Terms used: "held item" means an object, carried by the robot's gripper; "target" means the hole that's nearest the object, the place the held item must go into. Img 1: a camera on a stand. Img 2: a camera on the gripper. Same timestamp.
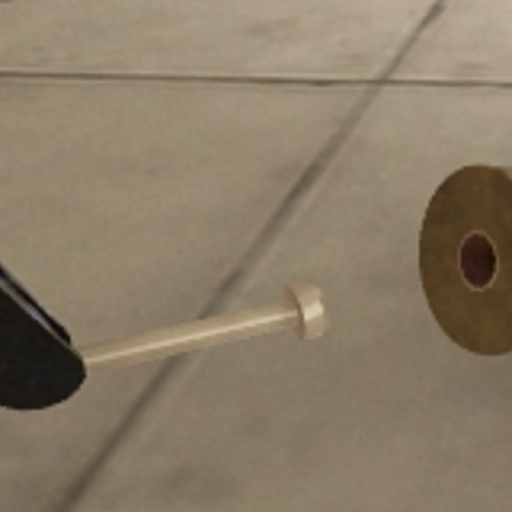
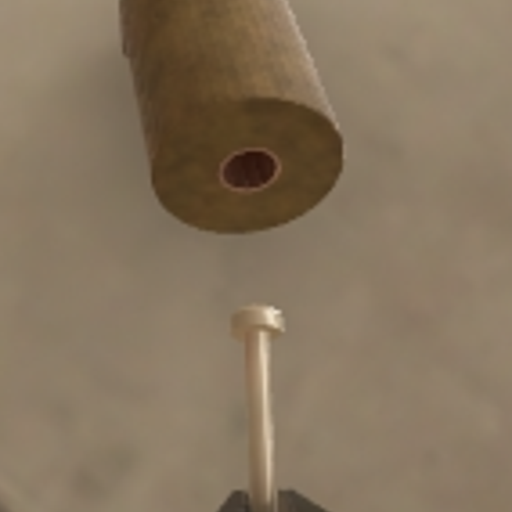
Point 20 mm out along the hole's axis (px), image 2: [275, 262]
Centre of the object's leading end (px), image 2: [255, 312]

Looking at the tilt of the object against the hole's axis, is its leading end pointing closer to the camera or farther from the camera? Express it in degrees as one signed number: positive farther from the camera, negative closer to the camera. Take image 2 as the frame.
-13

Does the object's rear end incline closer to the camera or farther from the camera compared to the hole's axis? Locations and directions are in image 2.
Farther
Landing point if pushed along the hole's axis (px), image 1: [455, 296]
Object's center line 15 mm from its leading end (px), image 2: [259, 406]
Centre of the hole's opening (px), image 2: [249, 170]

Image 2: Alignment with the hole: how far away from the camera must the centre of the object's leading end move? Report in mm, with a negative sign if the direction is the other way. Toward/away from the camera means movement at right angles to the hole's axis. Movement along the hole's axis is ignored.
-7
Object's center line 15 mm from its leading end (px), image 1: [201, 333]
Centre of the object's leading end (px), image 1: [320, 307]
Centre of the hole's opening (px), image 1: [477, 260]
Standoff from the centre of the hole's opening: 23 mm
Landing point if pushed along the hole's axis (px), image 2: [229, 205]

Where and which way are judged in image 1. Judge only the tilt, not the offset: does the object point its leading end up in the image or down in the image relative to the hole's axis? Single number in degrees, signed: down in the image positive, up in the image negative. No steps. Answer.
-9

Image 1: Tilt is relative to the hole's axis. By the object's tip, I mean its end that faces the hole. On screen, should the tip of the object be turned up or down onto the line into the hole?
down

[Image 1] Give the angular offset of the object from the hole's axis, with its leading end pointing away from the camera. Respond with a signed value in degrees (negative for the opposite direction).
-13

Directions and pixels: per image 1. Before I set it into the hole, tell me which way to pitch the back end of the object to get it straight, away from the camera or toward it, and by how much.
Toward the camera by 13°
